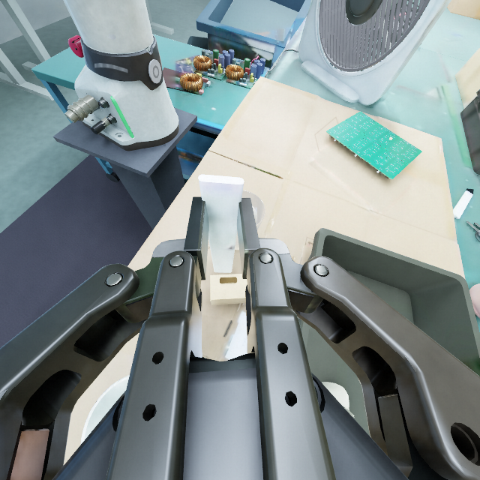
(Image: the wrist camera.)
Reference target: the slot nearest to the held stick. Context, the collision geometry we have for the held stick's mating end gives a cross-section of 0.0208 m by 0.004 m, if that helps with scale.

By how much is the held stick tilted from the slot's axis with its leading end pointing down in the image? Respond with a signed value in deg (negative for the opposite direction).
-1

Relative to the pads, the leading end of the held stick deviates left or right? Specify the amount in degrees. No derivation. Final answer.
Left, 1 degree

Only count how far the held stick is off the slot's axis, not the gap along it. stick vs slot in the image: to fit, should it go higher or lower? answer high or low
high

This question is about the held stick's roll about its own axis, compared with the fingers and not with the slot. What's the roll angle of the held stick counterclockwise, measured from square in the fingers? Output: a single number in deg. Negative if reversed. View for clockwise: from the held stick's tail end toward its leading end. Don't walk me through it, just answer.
-2

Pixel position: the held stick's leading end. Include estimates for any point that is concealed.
[222, 271]

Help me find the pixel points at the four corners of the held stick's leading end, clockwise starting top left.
[214, 269], [231, 269], [231, 272], [214, 272]

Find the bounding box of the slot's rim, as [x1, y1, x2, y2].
[219, 276, 237, 283]

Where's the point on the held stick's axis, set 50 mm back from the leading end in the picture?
[223, 256]

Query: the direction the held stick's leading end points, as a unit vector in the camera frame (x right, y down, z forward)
[-0.09, 0.42, 0.90]

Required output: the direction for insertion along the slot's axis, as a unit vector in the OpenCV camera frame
[-0.10, 0.43, 0.90]

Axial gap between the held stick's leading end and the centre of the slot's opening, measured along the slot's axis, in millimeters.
Can't tell exactly when looking along the axis: roughly 50 to 79 mm. A side view would settle it.

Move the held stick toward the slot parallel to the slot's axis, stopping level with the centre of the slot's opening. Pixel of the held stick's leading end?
[222, 283]
